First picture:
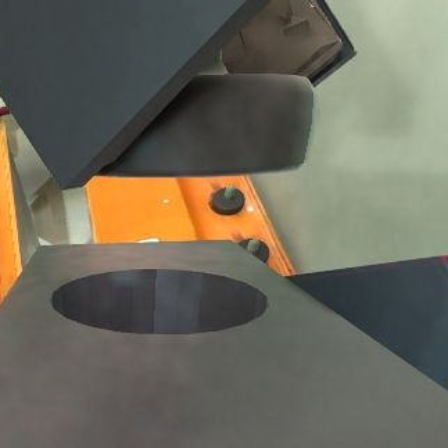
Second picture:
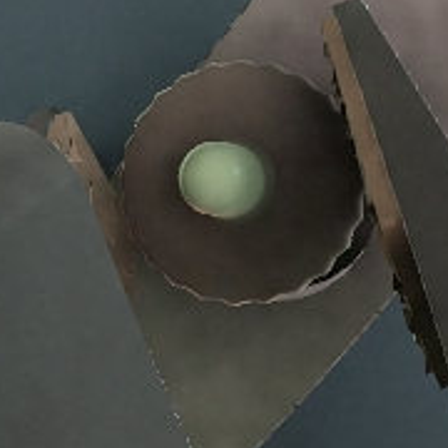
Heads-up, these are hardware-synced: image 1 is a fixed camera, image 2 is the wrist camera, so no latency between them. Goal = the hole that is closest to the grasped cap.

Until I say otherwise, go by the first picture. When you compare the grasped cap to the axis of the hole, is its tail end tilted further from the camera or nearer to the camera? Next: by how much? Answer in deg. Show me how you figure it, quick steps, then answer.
If it were straight, the grasped cap would be seen about 88° from end-on
It's seen about 86° from end-on
Its tail end leans 88 - 86 = 2° nearer to the camera, so its leading end points further from the camera
=> 2° nearer

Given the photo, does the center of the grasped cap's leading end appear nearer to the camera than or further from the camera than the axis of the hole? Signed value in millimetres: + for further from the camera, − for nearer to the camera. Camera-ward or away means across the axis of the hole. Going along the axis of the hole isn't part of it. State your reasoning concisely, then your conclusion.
Leading end at (174, 167), hole at (154, 294)
Gap along the axis ≈ 20.8 mm
Pushed straight in, it lands at (167, 298)
Its miss has a component of 2.9 px nearer to the camera
Scale that way ≈ 1.75 px/mm
Offset = 2.9 / 1.75 = 1.7 mm
=> -1.7

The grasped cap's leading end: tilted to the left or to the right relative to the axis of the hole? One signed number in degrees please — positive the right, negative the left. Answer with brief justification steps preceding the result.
Leading end at (174, 167)
10 mm back along its center line: (180, 92)
If it were straight, that would be at (178, 92)
The difference has a component of 2.1 px to the right
At about 7.29 px/mm, that's 2.1 / 7.29 = 0.3 mm
Its tail end leans asin(0.3 / 10) = 2° that way, so its leading end points to the left
=> -2

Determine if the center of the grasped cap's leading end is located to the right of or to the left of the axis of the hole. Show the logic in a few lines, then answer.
Leading end at (174, 167), hole at (154, 294)
Gap along the axis ≈ 20.8 mm
Pushed straight in, it lands at (167, 298)
Its miss has a component of 13.5 px to the right
Scale that way ≈ 5.91 px/mm
Offset = 13.5 / 5.91 = 2.3 mm
=> Right
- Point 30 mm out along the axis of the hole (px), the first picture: (162, 100)
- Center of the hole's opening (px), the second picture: (273, 198)
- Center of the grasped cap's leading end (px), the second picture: (248, 183)
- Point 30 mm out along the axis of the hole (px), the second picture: (238, 204)
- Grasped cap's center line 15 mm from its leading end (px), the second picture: (226, 180)
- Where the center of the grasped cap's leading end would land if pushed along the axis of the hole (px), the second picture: (271, 182)

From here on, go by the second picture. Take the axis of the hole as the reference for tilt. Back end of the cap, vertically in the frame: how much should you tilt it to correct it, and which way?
2°, down

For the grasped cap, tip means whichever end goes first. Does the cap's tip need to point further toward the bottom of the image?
No
